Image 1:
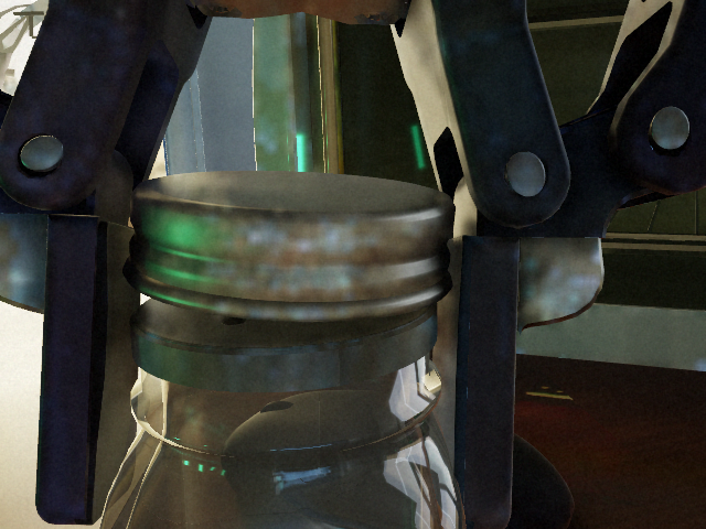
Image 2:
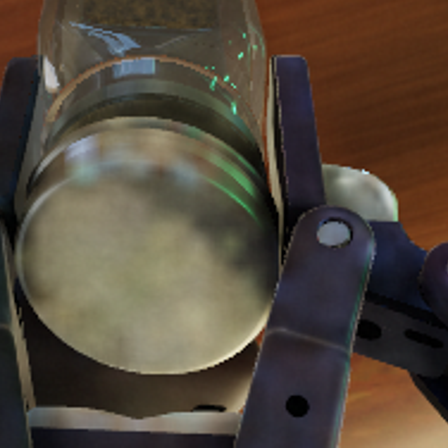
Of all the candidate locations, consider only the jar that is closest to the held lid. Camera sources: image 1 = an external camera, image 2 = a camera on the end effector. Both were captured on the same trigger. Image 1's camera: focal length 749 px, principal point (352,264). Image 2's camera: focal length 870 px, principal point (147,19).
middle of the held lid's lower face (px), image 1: (288,273)
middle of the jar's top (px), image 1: (284,298)
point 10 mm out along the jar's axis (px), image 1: (279,226)
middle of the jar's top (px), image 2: (153,198)
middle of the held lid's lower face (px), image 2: (152,228)
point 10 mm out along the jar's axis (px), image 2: (155,236)
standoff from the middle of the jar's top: 2.6 mm
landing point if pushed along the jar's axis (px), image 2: (151,218)
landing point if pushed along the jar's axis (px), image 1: (289,290)
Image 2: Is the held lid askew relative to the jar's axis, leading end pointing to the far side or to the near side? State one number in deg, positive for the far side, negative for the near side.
1.2
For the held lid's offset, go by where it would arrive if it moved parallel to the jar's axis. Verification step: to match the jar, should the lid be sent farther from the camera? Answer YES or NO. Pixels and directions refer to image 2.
NO
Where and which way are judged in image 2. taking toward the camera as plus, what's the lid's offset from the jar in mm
-4.5 mm
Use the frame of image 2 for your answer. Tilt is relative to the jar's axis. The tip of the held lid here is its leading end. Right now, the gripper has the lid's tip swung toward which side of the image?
Right
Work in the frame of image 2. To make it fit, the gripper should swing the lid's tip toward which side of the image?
Left
